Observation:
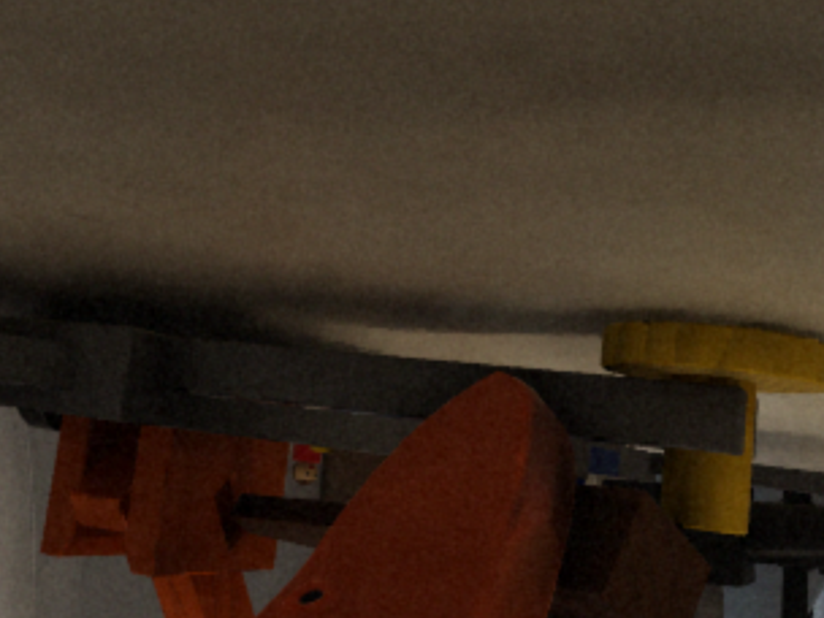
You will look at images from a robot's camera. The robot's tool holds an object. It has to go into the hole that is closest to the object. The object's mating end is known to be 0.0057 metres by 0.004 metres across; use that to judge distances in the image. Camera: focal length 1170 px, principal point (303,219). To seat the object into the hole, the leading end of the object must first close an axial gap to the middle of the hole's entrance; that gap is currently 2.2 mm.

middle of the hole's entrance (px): (231,512)
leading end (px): (244,513)
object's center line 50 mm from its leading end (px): (496,553)
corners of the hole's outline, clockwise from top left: (232,478), (246,526), (230,546), (216,498)
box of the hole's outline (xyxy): [216, 478, 246, 546]
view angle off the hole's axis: 58°
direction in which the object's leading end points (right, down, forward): [-0.61, 0.10, 0.78]
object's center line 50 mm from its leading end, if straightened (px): (577,564)
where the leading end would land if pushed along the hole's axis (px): (232,511)
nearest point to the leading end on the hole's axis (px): (244,514)
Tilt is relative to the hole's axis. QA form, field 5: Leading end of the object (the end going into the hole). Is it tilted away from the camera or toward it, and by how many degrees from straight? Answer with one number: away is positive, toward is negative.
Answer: 23°
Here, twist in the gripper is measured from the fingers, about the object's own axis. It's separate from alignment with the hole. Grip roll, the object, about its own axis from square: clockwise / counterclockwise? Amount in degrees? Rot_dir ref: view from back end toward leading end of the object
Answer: Unclear from this view: somewhere between 7° clockwise and 24° counterclockwise. A closer look or another angle would help.
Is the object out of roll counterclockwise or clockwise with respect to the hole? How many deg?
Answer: Hard to tell from this view: probably between 11° counterclockwise and 42° counterclockwise. A closer look or another angle would help.
